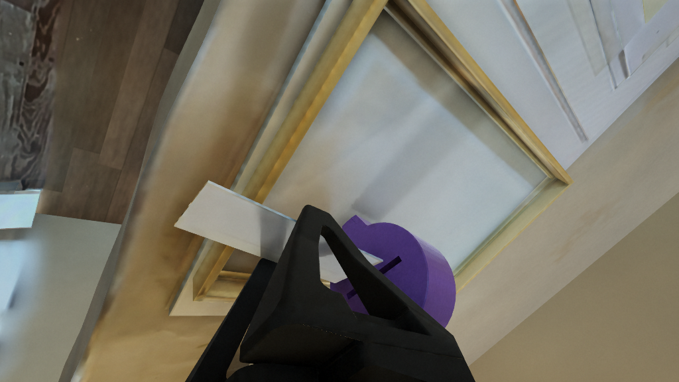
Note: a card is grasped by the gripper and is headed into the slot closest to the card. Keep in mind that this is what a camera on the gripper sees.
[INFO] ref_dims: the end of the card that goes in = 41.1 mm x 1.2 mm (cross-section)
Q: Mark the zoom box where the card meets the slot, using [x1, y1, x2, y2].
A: [160, 72, 470, 382]
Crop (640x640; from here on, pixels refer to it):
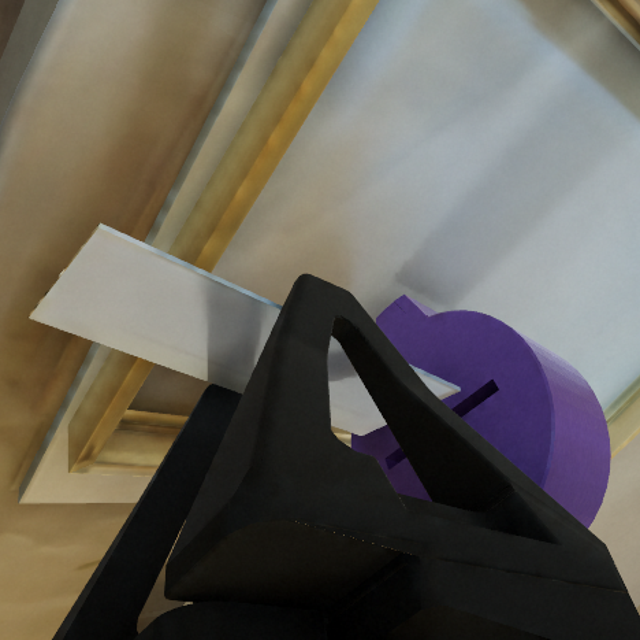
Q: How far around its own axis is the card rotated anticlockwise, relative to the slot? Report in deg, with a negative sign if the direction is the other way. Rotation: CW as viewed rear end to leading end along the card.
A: -17.1
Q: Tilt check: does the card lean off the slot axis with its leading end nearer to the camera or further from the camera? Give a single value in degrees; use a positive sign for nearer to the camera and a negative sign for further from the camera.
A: 11.0
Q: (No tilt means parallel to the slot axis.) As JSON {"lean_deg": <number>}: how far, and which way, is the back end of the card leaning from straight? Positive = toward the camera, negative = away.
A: {"lean_deg": -11.0}
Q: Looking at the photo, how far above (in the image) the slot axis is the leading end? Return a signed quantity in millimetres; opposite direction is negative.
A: 0.5
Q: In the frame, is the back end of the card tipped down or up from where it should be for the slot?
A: up
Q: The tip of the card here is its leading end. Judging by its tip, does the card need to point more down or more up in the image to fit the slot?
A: up
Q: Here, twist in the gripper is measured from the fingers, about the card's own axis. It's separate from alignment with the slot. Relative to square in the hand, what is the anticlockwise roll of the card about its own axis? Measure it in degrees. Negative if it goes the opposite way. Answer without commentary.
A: -16.1
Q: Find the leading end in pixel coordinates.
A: (408, 413)
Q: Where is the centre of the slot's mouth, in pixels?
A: (439, 425)
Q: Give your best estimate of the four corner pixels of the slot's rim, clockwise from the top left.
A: (384, 458), (493, 378), (499, 389), (388, 470)
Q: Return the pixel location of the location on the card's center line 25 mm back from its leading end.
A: (337, 385)
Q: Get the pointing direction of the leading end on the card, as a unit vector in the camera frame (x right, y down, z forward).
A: [0.76, 0.43, 0.49]
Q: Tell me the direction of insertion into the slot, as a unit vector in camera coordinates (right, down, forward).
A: [0.65, 0.39, 0.65]
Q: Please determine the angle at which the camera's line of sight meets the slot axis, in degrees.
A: 36.8
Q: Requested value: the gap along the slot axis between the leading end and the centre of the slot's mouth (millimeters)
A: 14.4
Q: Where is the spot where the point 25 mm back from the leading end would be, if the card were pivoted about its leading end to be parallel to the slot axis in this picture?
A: (347, 393)
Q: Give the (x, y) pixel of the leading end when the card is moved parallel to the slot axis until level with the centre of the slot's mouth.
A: (437, 423)
